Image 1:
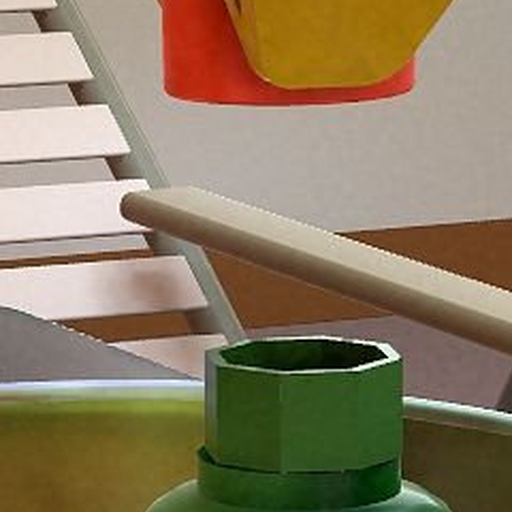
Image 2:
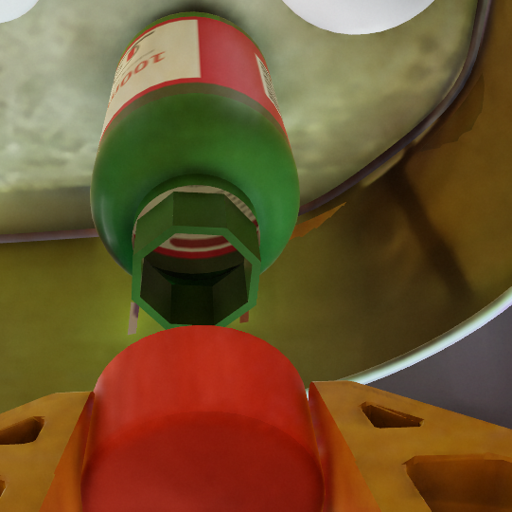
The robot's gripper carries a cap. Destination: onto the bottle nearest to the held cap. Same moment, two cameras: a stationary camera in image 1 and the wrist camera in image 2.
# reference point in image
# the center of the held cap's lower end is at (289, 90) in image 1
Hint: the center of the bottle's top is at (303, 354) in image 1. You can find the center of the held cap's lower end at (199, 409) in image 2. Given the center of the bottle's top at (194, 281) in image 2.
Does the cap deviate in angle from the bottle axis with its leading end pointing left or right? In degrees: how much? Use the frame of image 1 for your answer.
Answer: 1° right
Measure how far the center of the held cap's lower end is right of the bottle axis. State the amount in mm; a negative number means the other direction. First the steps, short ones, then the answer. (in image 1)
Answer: Leading end at (289, 90), bottle at (303, 354)
Gap along the axis ≈ 29.2 mm
Pushed straight on, it lands at (289, 354)
Its miss has a component of 13.9 px left
Scale that way ≈ 9.11 px/mm
Offset = 13.9 / 9.11 = 1.5 mm
So: -1.5
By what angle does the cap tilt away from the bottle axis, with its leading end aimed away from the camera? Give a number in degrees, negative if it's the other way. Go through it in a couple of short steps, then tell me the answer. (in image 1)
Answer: If it were straight, the cap would be seen about 83° from end-on
It's seen about 83° from end-on
Its rear end leans 83 - 83 = 0°
So: 0
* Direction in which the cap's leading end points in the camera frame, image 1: [0.02, 0.98, 0.19]
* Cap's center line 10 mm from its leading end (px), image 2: (201, 473)
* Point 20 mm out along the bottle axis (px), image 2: (196, 367)
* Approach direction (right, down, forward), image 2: [-0.02, -0.44, 0.90]
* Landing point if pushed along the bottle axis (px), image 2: (196, 273)
